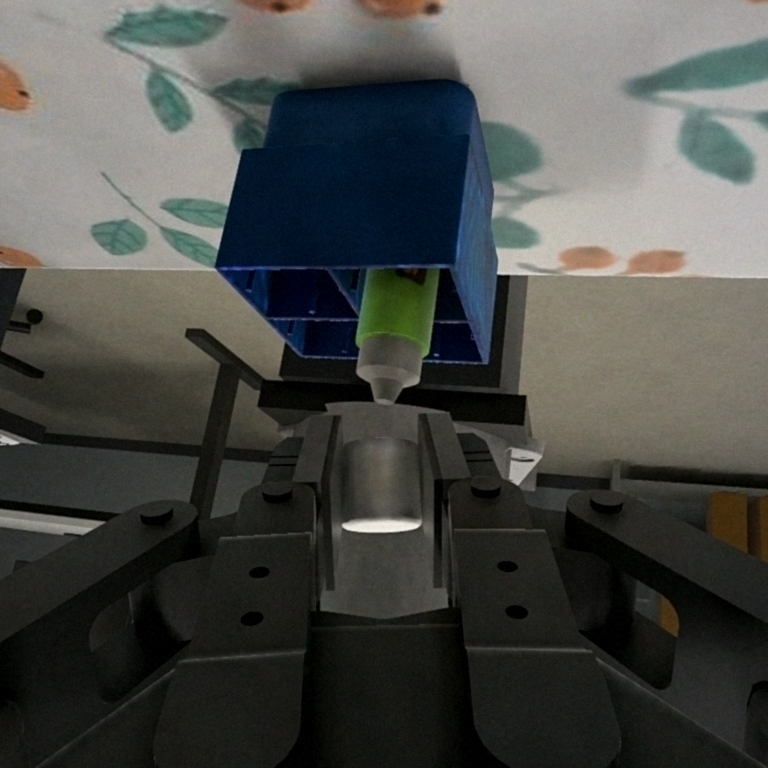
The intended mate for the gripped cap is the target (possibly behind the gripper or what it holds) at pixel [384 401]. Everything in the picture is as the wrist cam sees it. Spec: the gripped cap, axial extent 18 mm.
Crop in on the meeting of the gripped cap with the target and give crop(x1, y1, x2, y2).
crop(280, 360, 510, 590)
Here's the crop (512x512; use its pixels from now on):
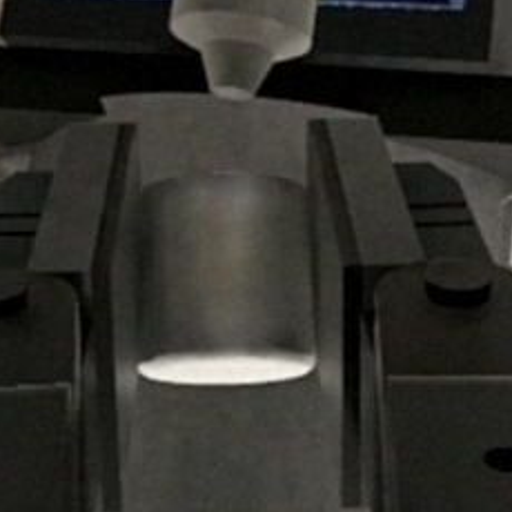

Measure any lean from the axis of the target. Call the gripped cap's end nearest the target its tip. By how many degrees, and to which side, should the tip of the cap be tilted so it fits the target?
9° to the right

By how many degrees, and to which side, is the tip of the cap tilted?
9° to the left

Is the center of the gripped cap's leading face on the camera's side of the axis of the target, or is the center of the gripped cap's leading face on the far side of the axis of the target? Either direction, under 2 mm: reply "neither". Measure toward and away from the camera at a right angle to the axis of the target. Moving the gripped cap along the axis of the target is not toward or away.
neither

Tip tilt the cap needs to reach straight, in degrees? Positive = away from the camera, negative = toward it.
-2°

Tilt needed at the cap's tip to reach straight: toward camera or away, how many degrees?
Toward, 2°
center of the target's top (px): [231, 93]
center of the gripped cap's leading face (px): [222, 193]
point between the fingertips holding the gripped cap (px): [225, 237]
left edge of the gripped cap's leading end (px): [136, 194]
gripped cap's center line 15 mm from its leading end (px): [225, 339]
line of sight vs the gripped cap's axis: 76°
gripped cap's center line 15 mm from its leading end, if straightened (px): [202, 338]
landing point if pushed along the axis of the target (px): [237, 94]
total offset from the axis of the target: 0.6 mm
